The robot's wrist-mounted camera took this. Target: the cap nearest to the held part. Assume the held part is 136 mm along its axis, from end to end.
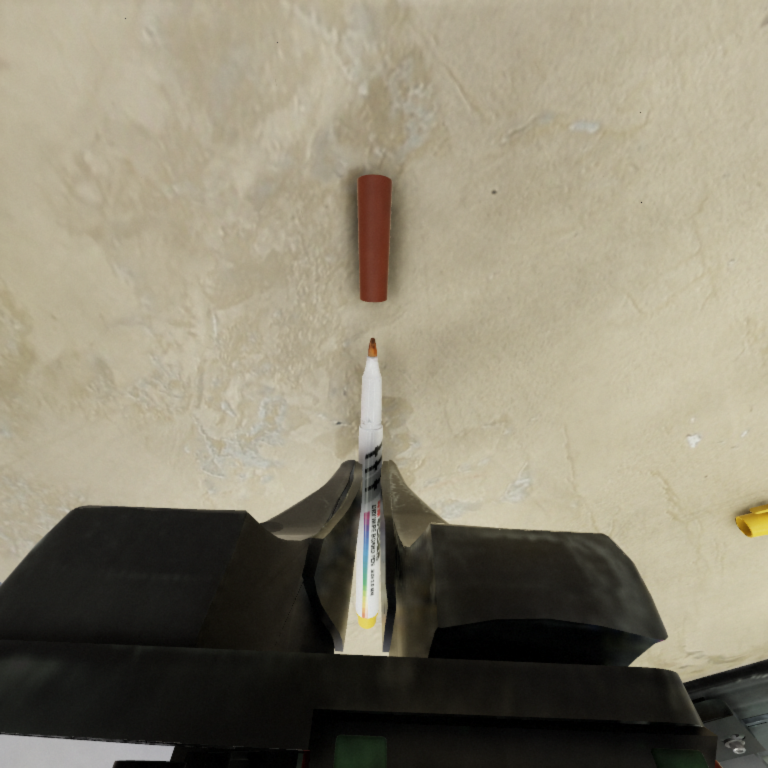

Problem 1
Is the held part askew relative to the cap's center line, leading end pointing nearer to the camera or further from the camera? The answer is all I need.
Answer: further
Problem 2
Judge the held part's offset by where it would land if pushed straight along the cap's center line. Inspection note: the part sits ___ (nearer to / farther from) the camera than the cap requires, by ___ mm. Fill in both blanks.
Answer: Nearer to, 8.5 mm
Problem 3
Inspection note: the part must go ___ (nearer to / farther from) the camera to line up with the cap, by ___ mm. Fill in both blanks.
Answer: Farther from, 8.5 mm
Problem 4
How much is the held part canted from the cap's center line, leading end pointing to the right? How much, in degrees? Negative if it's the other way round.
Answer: 1
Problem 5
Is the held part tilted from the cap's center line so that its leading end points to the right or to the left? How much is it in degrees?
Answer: 1° right
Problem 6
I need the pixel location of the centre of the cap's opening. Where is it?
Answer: (373, 299)
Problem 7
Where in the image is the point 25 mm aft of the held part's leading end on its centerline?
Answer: (371, 399)
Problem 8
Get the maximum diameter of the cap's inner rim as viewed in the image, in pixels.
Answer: 24
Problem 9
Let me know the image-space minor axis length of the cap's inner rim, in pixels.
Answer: 6
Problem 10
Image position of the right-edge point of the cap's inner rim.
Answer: (385, 299)
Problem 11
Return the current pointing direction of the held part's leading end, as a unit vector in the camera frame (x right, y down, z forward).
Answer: [0.03, -0.97, -0.23]
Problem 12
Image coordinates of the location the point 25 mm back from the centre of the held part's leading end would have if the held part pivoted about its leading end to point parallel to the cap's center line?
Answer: (372, 393)
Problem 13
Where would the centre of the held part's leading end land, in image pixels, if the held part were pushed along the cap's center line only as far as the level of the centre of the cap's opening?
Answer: (373, 304)
